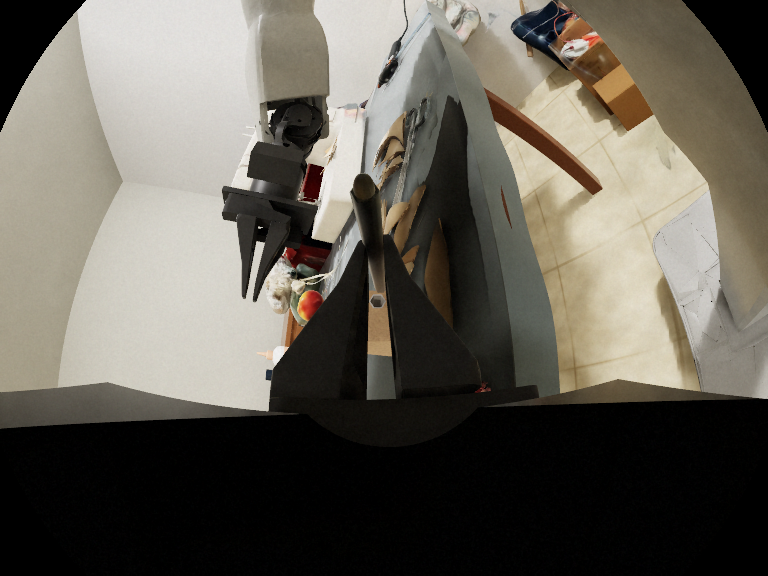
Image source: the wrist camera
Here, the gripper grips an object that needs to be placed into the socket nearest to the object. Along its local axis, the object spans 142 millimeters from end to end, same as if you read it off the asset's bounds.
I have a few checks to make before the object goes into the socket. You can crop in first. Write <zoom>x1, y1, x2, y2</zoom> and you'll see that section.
<zoom>320, 230, 420, 330</zoom>
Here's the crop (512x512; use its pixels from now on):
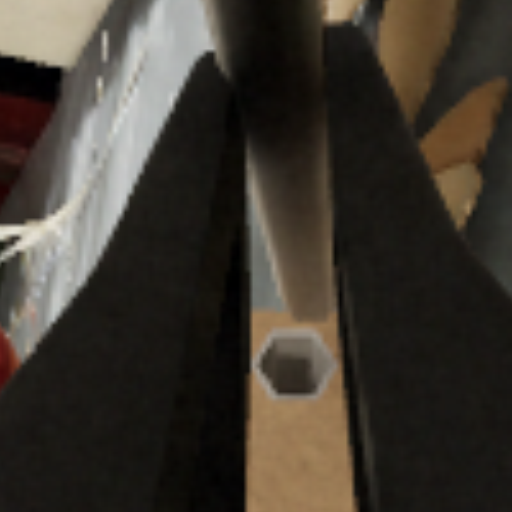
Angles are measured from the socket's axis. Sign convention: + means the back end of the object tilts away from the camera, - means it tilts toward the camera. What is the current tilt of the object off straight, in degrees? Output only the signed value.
-18
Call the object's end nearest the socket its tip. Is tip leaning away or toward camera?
away
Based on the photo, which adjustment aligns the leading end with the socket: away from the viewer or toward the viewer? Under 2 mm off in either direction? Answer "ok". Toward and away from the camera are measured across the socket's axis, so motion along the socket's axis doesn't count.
Away
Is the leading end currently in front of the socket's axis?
Yes
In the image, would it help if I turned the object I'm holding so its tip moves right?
No
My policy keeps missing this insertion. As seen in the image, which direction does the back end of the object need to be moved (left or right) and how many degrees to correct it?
Right, 3 degrees
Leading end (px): (310, 296)
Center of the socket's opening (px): (294, 365)
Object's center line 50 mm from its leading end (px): (294, 201)
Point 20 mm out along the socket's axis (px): (296, 304)
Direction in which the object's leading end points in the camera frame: [0.02, 0.21, 0.98]
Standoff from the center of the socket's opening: 28.8 mm
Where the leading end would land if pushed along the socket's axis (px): (306, 384)
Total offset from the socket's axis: 4.1 mm
